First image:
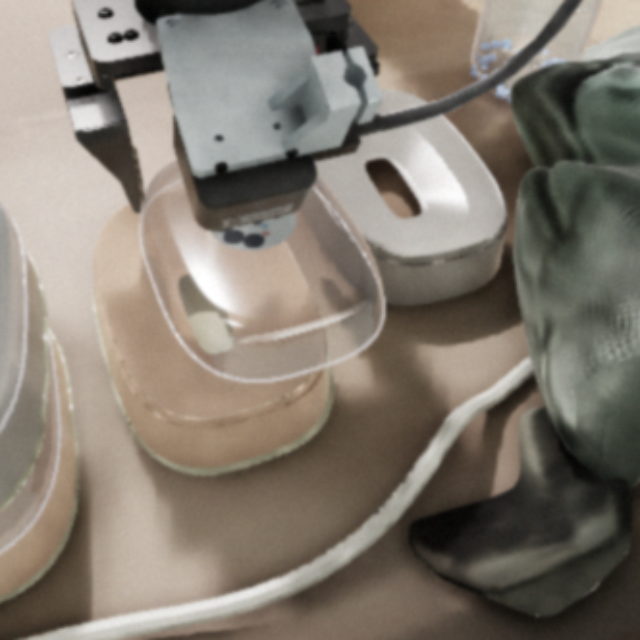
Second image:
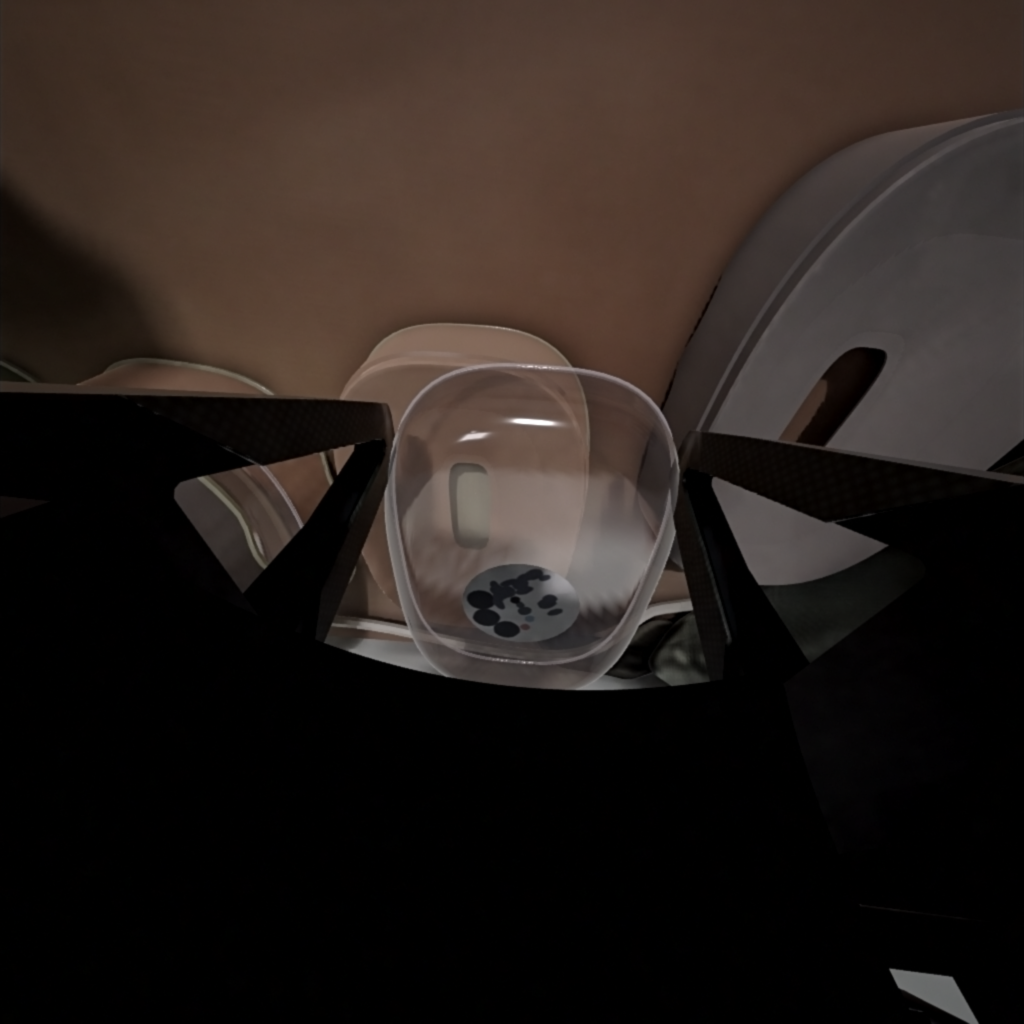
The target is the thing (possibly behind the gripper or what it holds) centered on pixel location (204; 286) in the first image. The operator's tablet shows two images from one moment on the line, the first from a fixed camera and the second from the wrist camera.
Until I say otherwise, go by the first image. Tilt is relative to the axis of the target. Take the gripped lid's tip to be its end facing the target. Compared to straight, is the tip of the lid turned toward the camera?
Yes
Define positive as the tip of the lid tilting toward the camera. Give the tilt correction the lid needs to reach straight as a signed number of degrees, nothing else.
-4
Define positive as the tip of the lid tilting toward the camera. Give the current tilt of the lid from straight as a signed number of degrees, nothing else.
4
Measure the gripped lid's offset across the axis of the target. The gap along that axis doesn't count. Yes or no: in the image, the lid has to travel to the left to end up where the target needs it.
Yes
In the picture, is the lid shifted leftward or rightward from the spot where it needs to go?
It's shifted rightward.
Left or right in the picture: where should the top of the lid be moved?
Right
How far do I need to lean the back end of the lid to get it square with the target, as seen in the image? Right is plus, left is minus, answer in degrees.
2°
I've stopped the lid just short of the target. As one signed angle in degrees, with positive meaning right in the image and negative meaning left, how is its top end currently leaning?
-2°
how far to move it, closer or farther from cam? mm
closer, 7.5 mm
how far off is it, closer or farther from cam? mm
farther, 7.5 mm
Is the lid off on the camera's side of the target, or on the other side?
the other side
